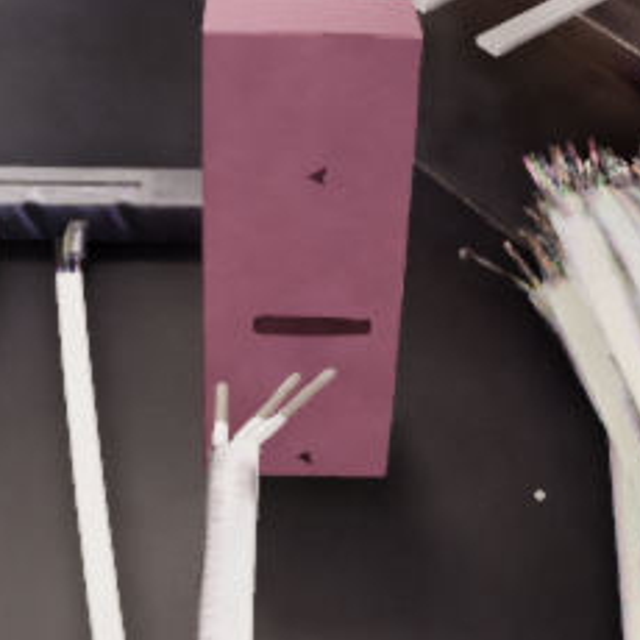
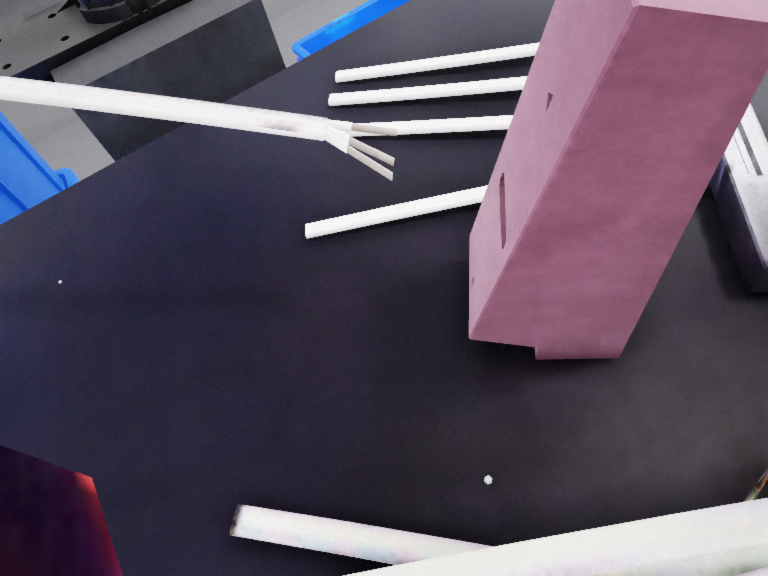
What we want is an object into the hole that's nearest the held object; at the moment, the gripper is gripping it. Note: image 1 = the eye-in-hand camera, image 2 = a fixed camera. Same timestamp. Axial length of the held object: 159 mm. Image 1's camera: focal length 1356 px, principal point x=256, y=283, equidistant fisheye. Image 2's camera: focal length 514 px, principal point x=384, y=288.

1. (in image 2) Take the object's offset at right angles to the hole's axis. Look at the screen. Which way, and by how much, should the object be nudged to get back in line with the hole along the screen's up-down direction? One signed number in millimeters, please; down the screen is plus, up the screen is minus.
+11.0 mm
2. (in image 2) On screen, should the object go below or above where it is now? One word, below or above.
below
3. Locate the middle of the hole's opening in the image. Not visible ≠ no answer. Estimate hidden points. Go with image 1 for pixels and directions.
x=312, y=326
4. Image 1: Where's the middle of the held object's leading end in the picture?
x=276, y=379
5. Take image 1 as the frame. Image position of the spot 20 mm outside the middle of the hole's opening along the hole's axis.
x=314, y=380
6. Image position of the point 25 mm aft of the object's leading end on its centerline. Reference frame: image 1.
x=278, y=461
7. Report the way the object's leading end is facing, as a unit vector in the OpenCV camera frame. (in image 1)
[0.00, -0.52, 0.85]
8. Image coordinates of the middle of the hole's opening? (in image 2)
x=502, y=209
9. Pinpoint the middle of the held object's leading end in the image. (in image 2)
x=394, y=153
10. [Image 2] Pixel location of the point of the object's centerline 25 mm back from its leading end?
x=301, y=142
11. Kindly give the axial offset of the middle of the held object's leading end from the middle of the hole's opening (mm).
31.0
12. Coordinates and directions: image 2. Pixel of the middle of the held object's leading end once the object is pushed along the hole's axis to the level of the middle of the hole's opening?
x=509, y=168
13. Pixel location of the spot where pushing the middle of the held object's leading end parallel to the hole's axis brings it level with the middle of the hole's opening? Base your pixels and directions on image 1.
x=276, y=294
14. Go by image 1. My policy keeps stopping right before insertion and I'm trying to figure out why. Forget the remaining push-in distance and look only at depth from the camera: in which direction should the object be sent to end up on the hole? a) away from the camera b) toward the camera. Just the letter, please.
a
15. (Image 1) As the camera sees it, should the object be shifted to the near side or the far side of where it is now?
the far side
